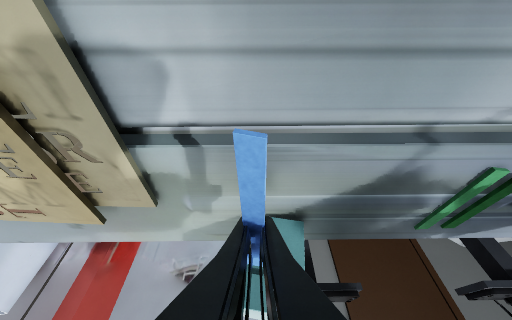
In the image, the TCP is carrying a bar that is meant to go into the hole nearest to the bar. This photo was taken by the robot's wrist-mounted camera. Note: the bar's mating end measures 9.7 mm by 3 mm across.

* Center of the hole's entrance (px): [256, 271]
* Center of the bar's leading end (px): [255, 263]
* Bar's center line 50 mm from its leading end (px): [254, 209]
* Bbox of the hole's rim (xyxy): [248, 266, 264, 275]
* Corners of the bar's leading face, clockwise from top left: [248, 259], [263, 261], [263, 267], [247, 264]
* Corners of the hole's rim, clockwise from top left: [249, 266], [264, 269], [263, 275], [248, 273]
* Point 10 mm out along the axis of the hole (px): [256, 266]
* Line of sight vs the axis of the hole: 14°
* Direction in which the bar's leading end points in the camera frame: [0.01, 0.79, 0.61]

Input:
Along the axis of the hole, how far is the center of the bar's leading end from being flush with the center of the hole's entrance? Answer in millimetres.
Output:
Unclear from nearly end-on: roughly 20 to 36 mm. A look from the side would help.
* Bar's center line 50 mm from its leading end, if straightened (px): [255, 222]
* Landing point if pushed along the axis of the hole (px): [255, 275]

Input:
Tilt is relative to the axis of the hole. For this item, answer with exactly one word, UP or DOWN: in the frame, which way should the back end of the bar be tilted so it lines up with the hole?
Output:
DOWN

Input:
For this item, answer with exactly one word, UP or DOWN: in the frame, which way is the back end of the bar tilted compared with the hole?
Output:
UP

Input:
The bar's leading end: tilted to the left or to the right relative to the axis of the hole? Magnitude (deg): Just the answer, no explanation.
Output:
Right, 1°

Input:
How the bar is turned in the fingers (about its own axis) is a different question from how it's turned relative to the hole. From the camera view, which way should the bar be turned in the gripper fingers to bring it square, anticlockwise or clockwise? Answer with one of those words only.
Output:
anticlockwise

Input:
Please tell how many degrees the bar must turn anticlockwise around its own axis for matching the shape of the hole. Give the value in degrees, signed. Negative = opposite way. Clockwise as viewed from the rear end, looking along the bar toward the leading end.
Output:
0

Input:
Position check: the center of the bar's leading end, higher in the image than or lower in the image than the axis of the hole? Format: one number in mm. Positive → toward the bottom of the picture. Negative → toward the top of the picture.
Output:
2.8

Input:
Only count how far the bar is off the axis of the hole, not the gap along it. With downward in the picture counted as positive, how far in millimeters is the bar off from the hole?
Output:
+2.8 mm
